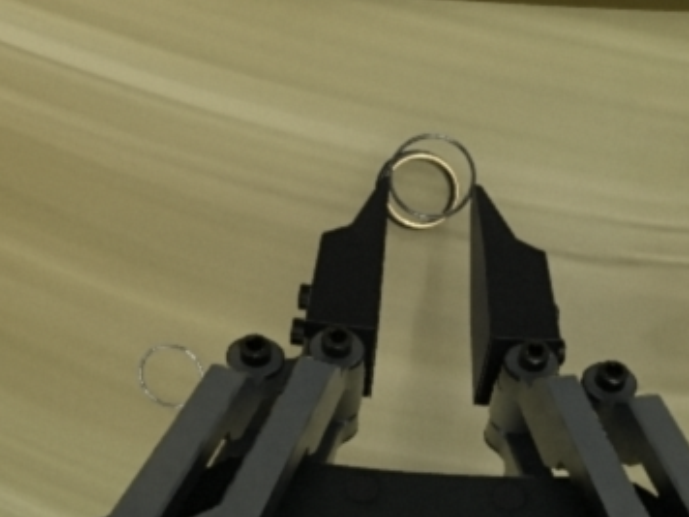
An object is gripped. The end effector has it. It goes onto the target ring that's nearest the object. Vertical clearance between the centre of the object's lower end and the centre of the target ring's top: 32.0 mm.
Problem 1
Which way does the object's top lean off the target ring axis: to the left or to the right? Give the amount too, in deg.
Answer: Can't tell exactly from this view: probably between 28° left and 15° right. I'd look again from closer, or from another side.
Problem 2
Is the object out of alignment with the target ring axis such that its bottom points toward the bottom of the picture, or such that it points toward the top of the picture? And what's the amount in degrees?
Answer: Unclear from this view: probably between 43° up and 0°. I'd look again from closer, or from another side.
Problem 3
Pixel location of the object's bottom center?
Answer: [431, 176]
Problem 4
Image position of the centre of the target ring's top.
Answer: [421, 190]
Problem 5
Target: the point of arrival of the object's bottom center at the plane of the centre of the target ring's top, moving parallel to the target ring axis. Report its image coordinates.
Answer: [421, 191]
